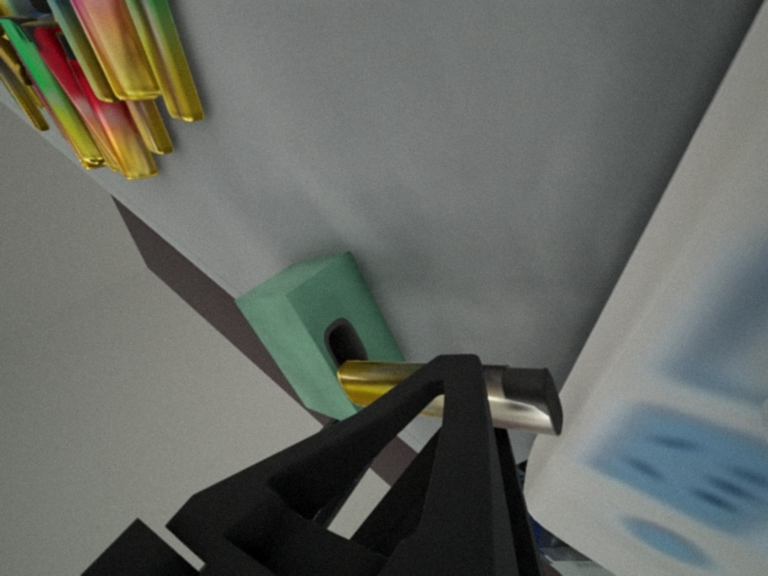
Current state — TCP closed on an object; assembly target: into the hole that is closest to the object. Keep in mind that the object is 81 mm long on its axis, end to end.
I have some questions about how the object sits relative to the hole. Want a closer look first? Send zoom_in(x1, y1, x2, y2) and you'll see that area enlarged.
zoom_in(240, 270, 420, 450)
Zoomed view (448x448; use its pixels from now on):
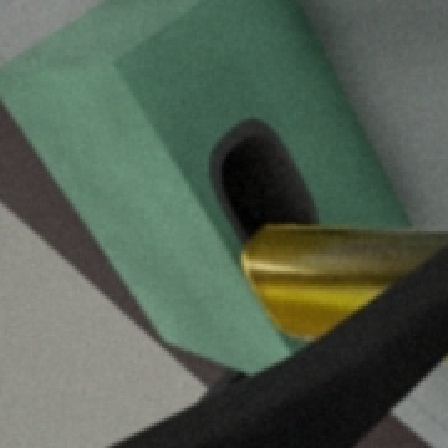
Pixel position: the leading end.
[273, 281]
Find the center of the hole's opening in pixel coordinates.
[267, 199]
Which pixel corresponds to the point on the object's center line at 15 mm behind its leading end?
[336, 286]
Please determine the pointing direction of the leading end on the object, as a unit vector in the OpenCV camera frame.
[-0.75, 0.13, 0.64]
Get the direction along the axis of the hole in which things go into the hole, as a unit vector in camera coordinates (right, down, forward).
[-0.70, 0.06, 0.71]
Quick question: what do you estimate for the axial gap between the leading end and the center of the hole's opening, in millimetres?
6.8
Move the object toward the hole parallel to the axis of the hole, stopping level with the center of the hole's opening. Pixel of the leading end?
[249, 275]
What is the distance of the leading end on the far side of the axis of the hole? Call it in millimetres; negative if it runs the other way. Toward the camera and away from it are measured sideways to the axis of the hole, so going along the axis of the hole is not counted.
-0.6
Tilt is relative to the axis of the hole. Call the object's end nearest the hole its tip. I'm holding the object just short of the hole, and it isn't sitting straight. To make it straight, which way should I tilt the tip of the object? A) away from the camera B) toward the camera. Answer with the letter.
A
